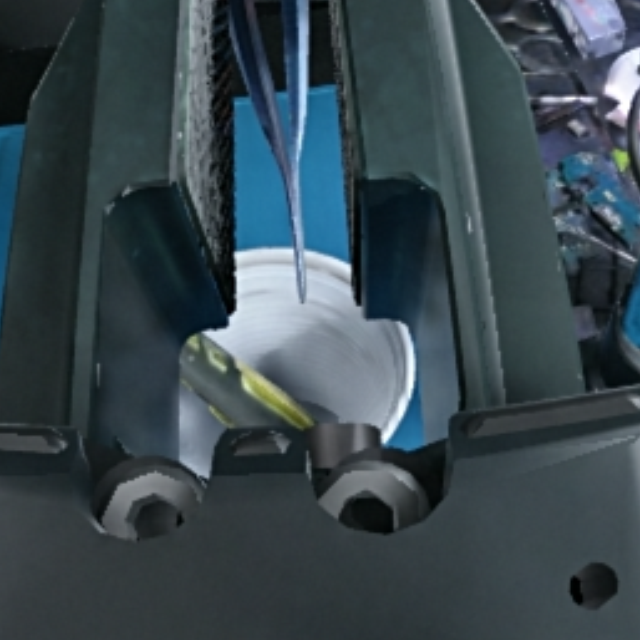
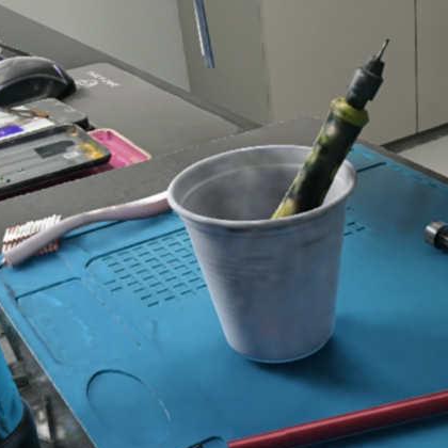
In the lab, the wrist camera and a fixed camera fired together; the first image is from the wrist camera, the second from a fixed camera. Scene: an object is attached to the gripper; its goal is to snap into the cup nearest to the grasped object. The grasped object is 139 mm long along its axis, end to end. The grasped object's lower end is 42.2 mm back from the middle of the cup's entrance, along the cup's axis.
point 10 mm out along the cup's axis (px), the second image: (259, 154)
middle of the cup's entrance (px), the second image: (262, 180)
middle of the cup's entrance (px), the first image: (265, 361)
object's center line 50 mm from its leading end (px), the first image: (284, 117)
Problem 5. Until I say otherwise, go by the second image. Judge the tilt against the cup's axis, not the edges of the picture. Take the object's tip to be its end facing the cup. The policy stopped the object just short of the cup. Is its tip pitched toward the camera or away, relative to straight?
Its tip is pitched toward the camera.
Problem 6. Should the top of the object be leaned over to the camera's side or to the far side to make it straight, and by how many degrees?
To the camera's side, 3.7 degrees.
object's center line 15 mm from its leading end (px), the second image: (202, 21)
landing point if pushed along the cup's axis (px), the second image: (225, 180)
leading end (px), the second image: (209, 66)
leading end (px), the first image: (303, 286)
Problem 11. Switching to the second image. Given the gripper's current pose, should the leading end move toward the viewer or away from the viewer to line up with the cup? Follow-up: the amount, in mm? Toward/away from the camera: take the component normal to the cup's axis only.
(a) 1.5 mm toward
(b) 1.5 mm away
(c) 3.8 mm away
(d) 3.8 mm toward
d
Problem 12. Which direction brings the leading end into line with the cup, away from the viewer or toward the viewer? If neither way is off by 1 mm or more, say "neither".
toward
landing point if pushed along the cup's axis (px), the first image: (315, 388)
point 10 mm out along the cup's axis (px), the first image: (260, 339)
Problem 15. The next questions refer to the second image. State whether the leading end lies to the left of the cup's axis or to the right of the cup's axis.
left
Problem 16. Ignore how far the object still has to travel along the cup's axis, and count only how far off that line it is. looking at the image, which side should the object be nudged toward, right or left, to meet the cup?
right
